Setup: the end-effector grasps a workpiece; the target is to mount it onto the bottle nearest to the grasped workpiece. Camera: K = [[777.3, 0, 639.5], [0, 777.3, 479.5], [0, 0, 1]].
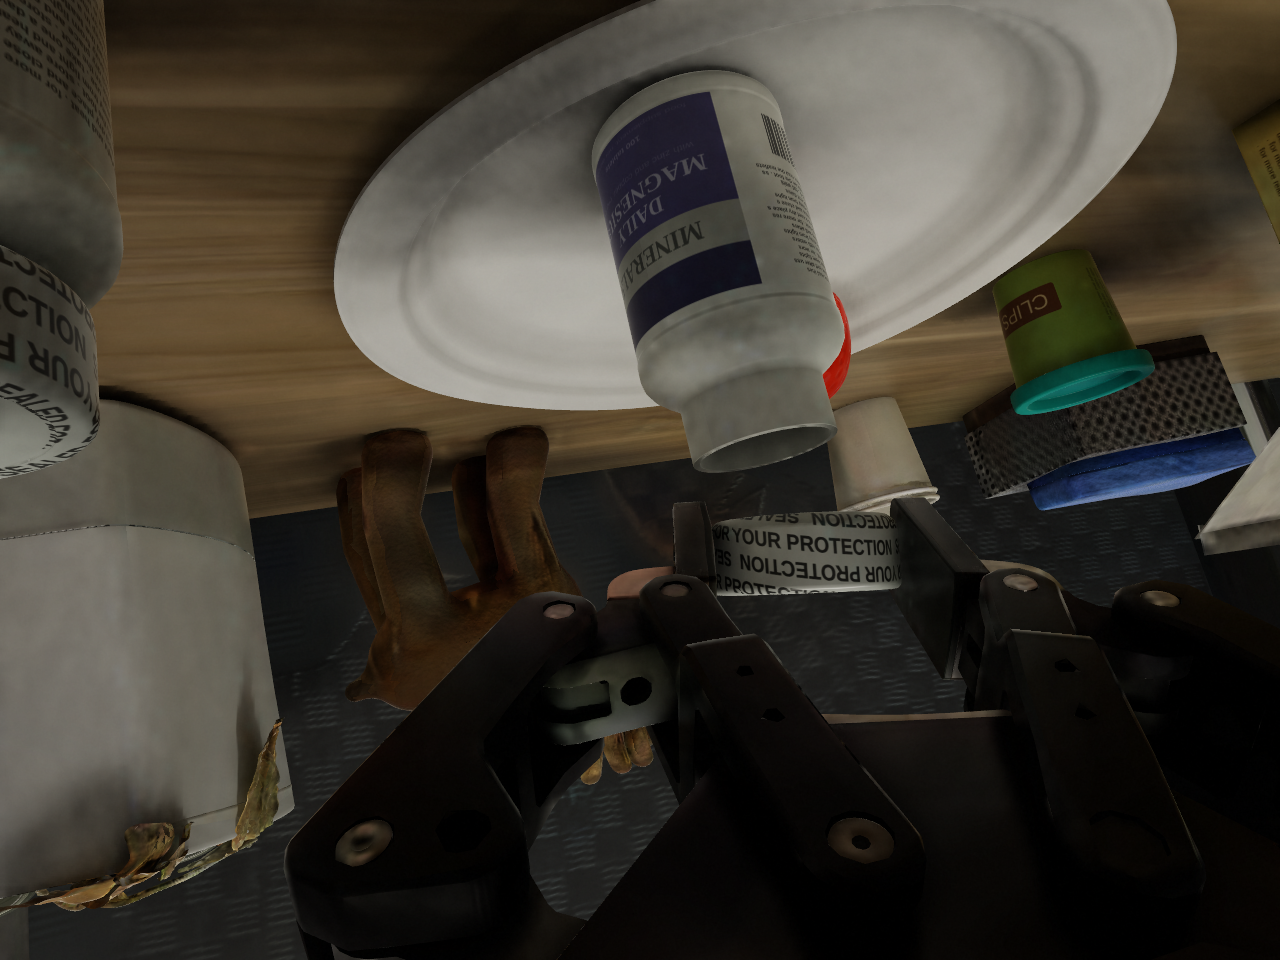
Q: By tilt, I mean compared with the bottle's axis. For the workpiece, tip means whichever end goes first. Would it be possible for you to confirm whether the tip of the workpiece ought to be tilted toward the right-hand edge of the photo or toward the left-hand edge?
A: It ought to be tilted toward the left-hand edge.
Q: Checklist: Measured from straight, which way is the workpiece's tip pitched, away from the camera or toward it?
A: The tip is pitched 3° toward the camera.
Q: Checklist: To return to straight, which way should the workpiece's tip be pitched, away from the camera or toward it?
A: The tip should be pitched 3° away from the camera.
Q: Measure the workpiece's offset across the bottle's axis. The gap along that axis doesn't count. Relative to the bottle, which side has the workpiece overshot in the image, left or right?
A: Right
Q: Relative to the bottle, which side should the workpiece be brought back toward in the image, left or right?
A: Left
